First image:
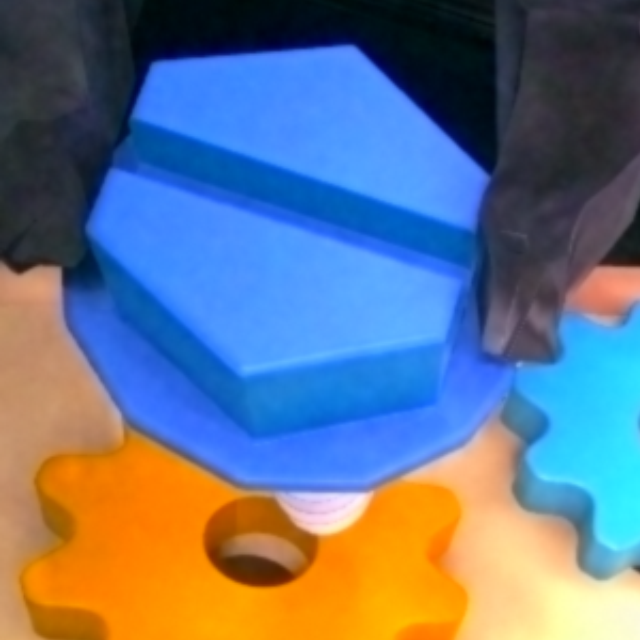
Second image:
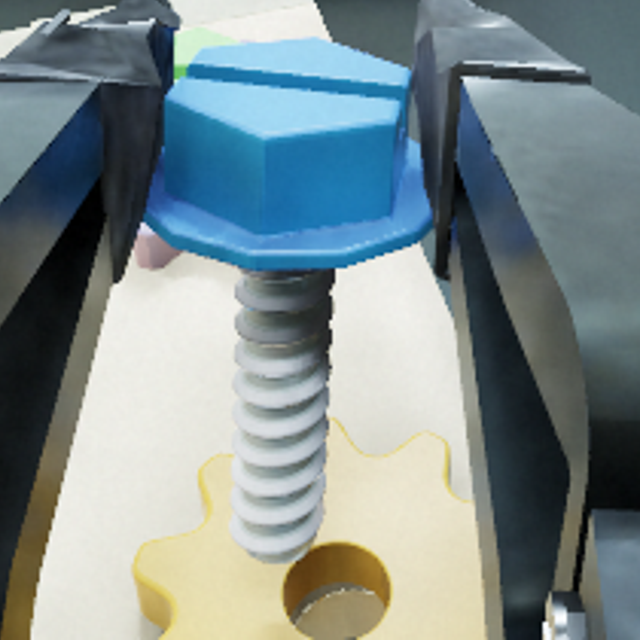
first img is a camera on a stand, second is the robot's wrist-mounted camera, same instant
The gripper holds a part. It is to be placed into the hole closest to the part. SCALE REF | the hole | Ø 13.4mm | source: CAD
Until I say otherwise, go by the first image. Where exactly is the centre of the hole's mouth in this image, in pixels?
[261, 540]
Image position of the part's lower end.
[325, 492]
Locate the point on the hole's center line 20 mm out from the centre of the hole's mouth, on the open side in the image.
[268, 445]
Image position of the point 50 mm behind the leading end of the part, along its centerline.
[306, 277]
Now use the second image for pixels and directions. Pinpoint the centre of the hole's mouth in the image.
[336, 591]
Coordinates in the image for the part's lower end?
[276, 532]
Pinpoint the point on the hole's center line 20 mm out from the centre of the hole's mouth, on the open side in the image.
[329, 494]
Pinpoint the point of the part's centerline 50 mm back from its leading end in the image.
[289, 157]
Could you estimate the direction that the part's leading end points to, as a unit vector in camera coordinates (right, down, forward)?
[-0.05, 0.94, 0.33]
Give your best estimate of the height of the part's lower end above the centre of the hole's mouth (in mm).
13 mm
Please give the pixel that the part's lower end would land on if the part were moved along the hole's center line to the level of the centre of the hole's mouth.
[283, 592]
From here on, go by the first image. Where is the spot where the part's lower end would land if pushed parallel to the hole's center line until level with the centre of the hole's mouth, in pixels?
[317, 548]
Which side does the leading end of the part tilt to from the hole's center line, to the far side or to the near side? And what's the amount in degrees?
far side, 16°
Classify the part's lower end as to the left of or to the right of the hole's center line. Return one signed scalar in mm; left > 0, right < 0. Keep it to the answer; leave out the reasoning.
-7
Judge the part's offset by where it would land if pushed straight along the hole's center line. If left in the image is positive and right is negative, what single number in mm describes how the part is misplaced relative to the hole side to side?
-7 mm
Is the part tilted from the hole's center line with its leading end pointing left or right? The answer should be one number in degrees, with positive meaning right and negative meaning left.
5
